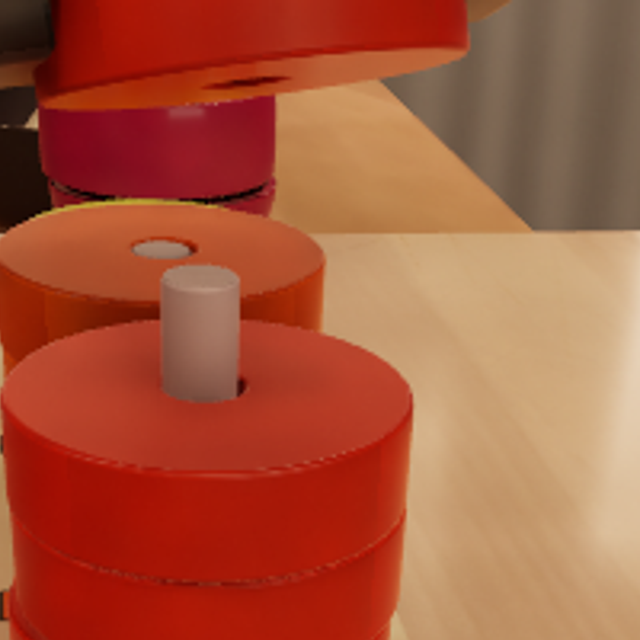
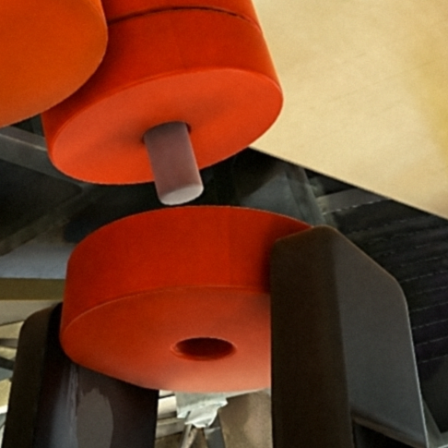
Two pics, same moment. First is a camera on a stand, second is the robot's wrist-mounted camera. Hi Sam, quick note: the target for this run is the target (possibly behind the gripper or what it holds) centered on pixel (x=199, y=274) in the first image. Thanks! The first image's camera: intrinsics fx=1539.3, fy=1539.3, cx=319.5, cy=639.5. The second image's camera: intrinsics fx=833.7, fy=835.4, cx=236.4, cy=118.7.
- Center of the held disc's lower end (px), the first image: (254, 82)
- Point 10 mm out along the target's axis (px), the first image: (200, 156)
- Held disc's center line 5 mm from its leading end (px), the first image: (246, 20)
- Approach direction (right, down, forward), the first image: [-0.04, 0.86, 0.52]
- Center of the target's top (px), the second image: (181, 196)
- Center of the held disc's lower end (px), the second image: (208, 272)
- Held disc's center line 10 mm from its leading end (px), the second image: (208, 346)
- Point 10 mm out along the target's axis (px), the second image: (198, 259)
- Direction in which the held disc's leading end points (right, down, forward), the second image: [-0.01, -0.82, 0.58]
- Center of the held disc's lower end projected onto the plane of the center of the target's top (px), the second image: (182, 174)
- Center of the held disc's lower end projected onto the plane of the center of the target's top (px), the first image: (251, 250)
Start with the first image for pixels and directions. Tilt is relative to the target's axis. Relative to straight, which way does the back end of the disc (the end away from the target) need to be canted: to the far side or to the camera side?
Camera side
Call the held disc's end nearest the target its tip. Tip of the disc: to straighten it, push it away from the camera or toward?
Away
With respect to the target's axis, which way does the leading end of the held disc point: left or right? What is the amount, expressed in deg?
8° right
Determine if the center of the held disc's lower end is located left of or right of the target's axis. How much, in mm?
4 mm right
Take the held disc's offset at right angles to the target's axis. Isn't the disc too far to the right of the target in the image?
Yes
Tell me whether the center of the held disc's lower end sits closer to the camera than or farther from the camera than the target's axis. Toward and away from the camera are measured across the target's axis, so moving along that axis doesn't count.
Farther
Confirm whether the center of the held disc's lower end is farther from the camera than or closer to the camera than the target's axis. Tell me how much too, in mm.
7 mm farther
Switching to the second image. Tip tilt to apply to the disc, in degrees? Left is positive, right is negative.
+14°
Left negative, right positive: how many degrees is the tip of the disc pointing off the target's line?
14°
